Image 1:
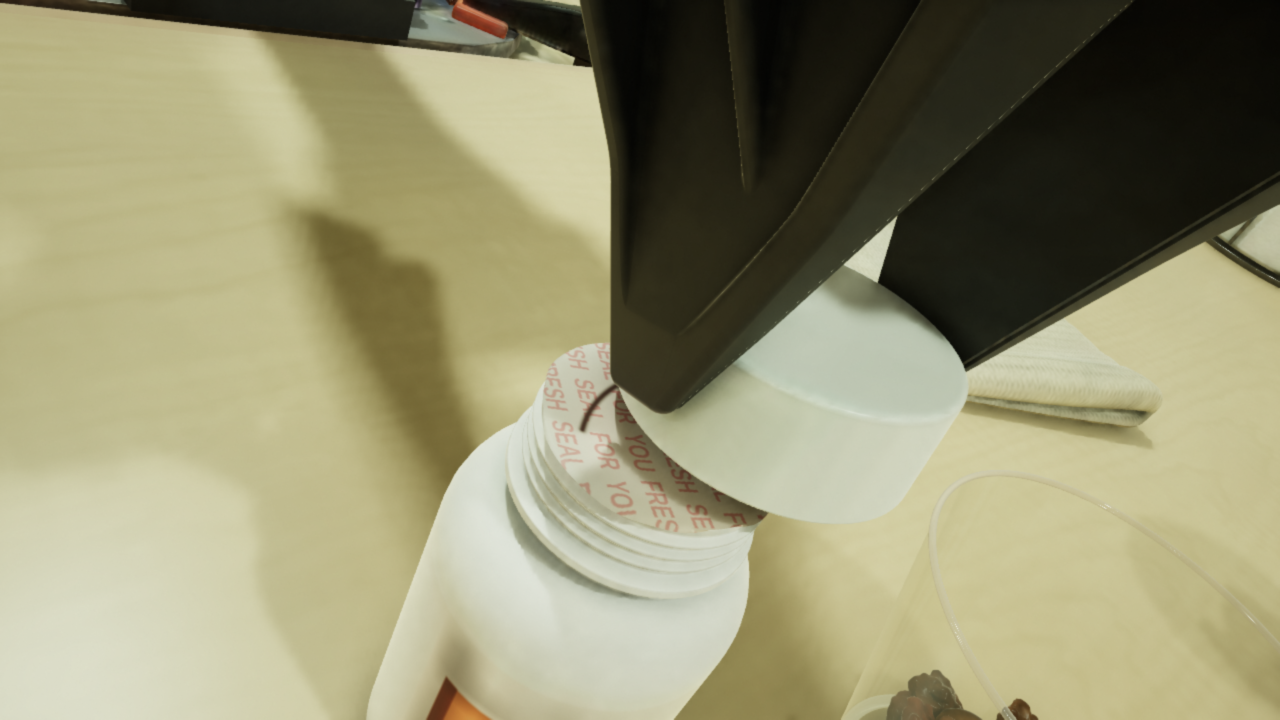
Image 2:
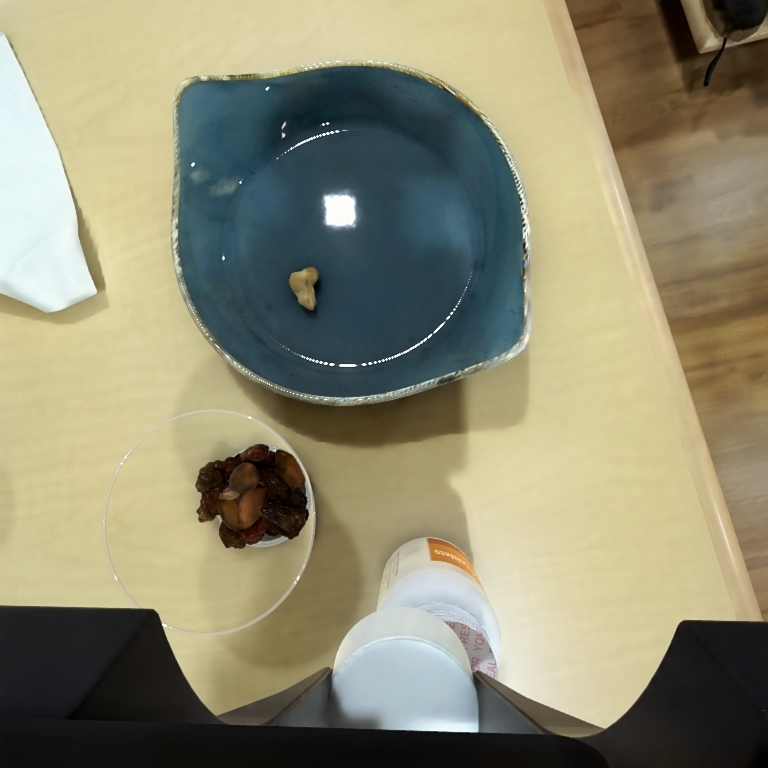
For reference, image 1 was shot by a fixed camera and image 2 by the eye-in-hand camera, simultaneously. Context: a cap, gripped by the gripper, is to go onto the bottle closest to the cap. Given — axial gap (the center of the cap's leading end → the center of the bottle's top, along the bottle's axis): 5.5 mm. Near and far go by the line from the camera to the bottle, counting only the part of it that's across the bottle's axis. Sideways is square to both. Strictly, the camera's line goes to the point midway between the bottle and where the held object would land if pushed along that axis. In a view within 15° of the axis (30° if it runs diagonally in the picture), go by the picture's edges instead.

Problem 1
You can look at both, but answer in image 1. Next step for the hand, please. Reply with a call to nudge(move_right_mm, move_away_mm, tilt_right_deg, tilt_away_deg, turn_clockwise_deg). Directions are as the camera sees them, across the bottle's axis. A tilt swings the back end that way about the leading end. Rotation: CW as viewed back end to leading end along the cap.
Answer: nudge(-10.0, -8.4, 5, -2, 0)

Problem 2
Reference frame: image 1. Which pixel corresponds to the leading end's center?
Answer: (764, 409)

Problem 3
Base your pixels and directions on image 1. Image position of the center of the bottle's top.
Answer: (668, 429)

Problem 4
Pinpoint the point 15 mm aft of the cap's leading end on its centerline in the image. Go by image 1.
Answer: (807, 323)

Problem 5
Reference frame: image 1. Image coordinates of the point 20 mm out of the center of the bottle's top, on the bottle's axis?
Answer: (730, 319)

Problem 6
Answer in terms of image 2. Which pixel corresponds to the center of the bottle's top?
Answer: (440, 675)

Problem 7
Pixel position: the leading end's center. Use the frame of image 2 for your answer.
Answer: (402, 675)

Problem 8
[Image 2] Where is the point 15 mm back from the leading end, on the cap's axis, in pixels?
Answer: (402, 710)

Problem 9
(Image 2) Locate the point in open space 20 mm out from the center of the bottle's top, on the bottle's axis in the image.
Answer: (446, 714)

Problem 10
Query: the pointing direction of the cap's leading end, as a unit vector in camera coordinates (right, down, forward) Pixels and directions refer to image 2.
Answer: [0.03, 0.02, 1.00]

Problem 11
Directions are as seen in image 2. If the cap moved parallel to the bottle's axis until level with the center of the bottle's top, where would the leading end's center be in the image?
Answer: (402, 666)

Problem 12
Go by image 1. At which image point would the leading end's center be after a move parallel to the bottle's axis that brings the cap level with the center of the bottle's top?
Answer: (746, 436)

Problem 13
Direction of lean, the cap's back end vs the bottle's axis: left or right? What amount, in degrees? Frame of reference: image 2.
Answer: Right, 1°

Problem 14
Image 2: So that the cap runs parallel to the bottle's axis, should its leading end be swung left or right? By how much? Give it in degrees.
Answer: Right, 1°
